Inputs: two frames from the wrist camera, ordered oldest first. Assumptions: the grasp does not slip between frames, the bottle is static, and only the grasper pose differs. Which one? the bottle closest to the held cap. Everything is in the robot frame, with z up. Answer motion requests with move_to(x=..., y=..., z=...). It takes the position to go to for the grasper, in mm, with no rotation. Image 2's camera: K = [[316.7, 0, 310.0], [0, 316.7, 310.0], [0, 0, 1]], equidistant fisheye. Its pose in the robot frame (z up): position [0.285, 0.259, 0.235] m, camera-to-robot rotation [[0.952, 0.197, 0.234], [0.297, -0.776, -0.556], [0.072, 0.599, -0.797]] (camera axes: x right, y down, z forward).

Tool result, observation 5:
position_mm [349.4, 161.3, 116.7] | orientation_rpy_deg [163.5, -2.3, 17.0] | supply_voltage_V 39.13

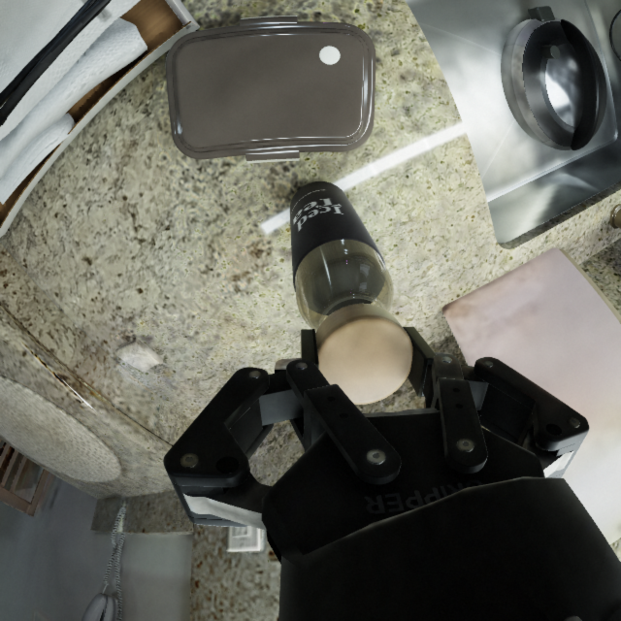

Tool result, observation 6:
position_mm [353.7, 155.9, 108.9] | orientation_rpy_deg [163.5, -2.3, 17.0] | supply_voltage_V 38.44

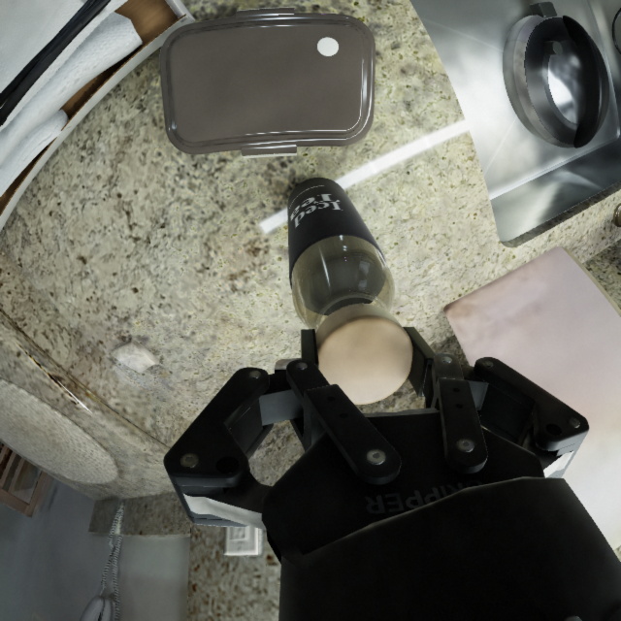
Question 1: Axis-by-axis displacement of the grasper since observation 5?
[4.3, -5.4, -7.8]
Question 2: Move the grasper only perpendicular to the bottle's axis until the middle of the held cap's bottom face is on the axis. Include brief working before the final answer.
Now at [353.7, 155.9, 108.9]
Move by [-1.5, 2.1, 0.0]
x: 353.7 - 1.5 = 352.2
y: 155.9 + 2.1 = 158.0
z: 108.9 + 0.0 = 108.9
=> move_to(x=352.2, y=158.0, z=108.9)
